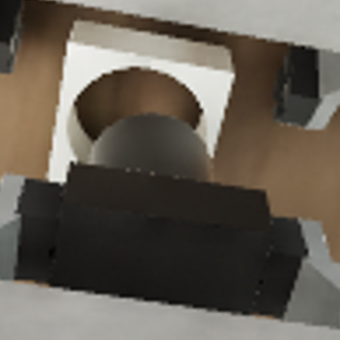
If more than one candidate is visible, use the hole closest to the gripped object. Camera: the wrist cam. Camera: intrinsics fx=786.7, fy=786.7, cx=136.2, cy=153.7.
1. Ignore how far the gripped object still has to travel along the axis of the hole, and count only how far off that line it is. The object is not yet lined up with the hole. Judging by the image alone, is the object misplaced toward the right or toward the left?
Toward the right
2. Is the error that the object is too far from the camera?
Yes
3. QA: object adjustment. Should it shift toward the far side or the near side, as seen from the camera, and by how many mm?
Near side, 9.5 mm
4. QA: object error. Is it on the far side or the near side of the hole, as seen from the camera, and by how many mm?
Far side, 9.5 mm
